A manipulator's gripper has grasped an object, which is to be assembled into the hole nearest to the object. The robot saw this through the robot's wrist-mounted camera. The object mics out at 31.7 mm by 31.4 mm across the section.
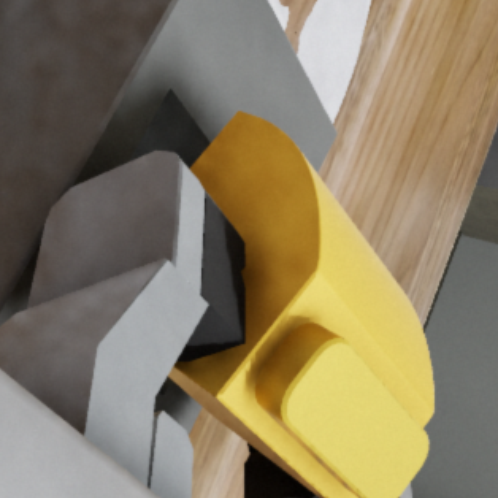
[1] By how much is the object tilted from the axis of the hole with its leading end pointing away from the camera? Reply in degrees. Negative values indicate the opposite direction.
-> 17

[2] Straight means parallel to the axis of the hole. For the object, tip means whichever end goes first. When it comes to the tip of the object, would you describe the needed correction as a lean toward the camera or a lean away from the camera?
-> Toward

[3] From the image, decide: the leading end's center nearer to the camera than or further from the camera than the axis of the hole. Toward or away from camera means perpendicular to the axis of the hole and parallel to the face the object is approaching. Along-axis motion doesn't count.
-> further

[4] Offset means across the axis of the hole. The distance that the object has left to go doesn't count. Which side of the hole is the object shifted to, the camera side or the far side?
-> The far side, 1.7 mm.

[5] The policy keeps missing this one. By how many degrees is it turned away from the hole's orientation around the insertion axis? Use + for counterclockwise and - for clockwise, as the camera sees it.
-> -4°

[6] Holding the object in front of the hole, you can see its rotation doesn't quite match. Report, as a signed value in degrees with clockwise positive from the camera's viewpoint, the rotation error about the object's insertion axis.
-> +4 degrees
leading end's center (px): (225, 271)
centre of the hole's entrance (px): (166, 252)
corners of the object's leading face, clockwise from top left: (237, 109), (345, 249), (213, 416), (79, 297)
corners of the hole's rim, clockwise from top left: (170, 87), (258, 208), (163, 396), (46, 308)
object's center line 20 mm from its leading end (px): (324, 325)
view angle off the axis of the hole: 56°
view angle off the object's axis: 42°
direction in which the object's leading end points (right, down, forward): [-0.56, -0.29, 0.77]
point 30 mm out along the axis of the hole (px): (359, 316)
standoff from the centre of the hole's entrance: 8.9 mm
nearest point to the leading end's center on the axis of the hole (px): (218, 269)
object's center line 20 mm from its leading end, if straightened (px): (356, 315)
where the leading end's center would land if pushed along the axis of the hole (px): (173, 254)
